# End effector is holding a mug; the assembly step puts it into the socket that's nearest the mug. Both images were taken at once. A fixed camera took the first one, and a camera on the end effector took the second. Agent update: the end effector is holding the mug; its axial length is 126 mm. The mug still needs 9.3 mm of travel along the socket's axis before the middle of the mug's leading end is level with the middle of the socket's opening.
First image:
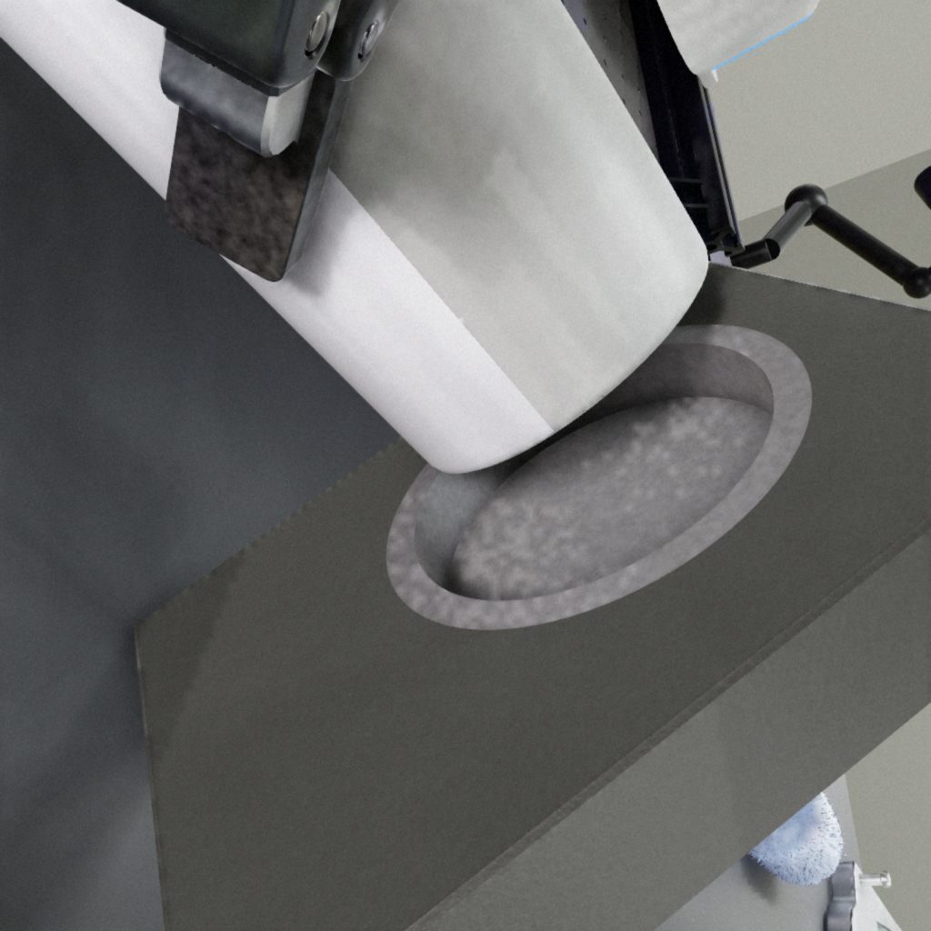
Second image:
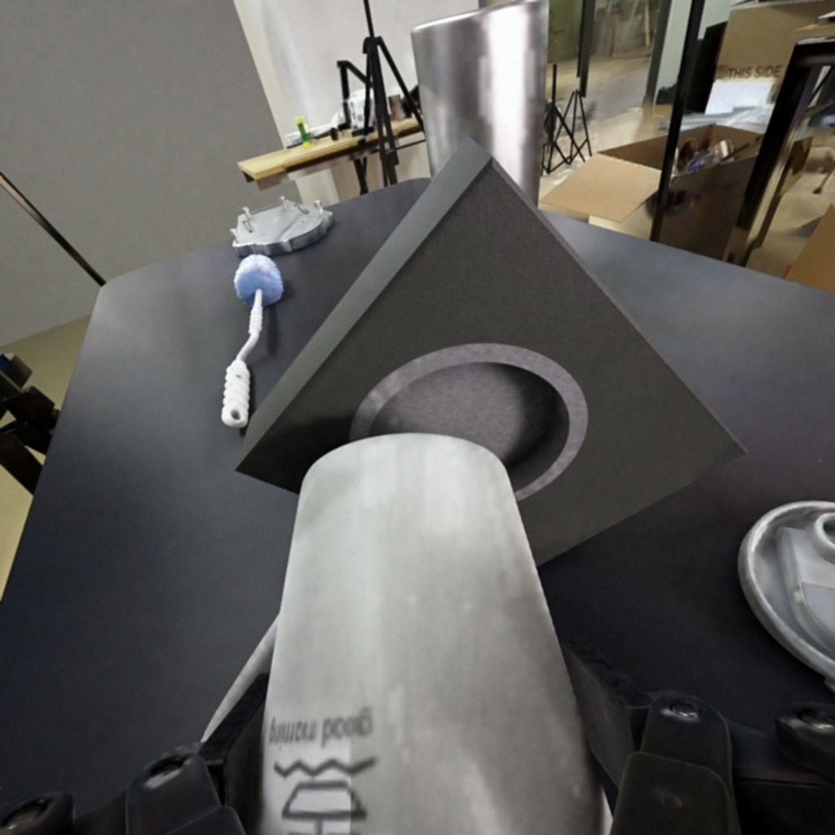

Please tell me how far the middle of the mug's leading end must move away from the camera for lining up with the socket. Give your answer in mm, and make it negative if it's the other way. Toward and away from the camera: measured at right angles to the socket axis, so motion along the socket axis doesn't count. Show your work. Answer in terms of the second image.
The second image: leading end at (406, 484), socket at (469, 446)
The first image: leading end at (564, 357), socket at (581, 458)
Let g be the gap along the axis, d the offset away from the second image's camera, and s the offset to the right in the second image
s ≈ -24.8 mm
In the second image it looks 7.7 mm out along the axis: 0.74 g + 0.66 d + 0.07 s = 7.7
In the first image it looks 7.0 mm across the axis (right is positive): -0.9 d - 0.43 s = 7.0
Solving: g = 9.1 mm, d = 4.1 mm
Answer: -4.1
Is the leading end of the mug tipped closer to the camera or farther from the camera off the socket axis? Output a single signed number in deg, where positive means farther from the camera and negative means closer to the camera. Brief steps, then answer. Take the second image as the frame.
If it were straight, the mug would be seen about 52° from end-on
It's seen about 64° from end-on
Its back end leans 64 - 52 = 12° farther from the camera, so its leading end points closer to the camera
Answer: -12
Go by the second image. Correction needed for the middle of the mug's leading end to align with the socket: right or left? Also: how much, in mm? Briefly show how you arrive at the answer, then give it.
Leading end at (406, 484), socket at (469, 446)
Gap along the axis ≈ 9.3 mm
Pushed straight in, it lands at (404, 465)
Its miss has a component of 67.1 px left
Scale that way ≈ 2.71 px/mm
Offset = 67.1 / 2.71 = 24.8 mm
Answer: right, 24.8 mm
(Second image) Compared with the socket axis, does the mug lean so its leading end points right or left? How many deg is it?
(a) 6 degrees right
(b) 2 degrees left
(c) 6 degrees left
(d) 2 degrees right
d
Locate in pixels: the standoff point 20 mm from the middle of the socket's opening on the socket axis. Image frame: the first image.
(536, 377)
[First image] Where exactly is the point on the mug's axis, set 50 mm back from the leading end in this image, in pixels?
(411, 166)
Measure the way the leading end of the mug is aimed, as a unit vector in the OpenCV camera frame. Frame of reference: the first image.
[0.63, 0.71, 0.33]
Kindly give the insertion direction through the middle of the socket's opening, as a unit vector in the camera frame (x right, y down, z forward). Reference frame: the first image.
[0.47, 0.75, 0.47]
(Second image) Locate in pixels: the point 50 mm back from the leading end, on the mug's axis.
(418, 644)
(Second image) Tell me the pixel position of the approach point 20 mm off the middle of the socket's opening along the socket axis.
(481, 490)
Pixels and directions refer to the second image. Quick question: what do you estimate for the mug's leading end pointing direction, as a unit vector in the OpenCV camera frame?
[-0.08, -0.81, 0.57]
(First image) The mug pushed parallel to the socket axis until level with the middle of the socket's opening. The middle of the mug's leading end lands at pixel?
(582, 392)
